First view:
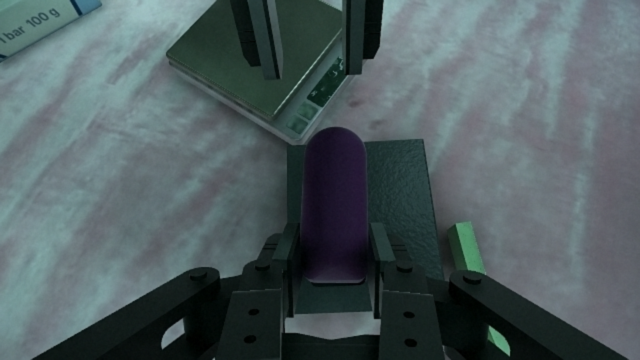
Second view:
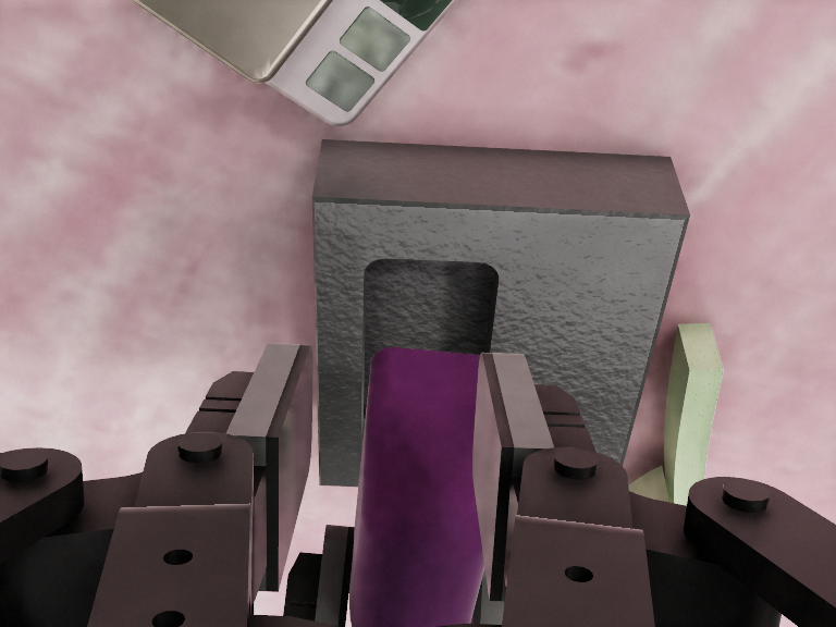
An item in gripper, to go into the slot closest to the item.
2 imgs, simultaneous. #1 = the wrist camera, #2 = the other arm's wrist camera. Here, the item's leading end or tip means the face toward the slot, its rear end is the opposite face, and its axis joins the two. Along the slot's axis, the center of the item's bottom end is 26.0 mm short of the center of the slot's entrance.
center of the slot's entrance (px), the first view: (335, 222)
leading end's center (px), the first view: (335, 213)
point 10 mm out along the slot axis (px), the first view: (335, 218)
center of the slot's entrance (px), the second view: (424, 369)
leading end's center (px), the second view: (422, 453)
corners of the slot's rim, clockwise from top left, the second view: (363, 257), (501, 263), (475, 462), (360, 457)
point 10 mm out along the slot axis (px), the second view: (424, 397)
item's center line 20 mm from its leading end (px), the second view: (420, 523)
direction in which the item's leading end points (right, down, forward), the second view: [0.03, -0.64, 0.77]
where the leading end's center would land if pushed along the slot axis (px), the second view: (423, 374)
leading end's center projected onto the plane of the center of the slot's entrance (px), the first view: (335, 225)

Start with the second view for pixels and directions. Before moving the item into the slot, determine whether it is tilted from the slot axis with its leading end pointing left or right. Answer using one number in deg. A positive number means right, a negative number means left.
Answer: 0.6

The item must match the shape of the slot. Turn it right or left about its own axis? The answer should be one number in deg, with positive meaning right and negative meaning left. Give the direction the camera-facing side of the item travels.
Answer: -3.2

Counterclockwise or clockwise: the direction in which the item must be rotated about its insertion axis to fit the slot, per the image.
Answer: counterclockwise

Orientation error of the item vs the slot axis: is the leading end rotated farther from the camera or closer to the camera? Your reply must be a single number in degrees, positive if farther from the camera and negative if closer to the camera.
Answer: 0.5

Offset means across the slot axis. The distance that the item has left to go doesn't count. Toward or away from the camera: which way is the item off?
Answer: Away from the camera

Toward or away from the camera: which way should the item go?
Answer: Toward the camera

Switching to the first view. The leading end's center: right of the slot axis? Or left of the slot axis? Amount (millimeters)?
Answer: 0.1 mm left
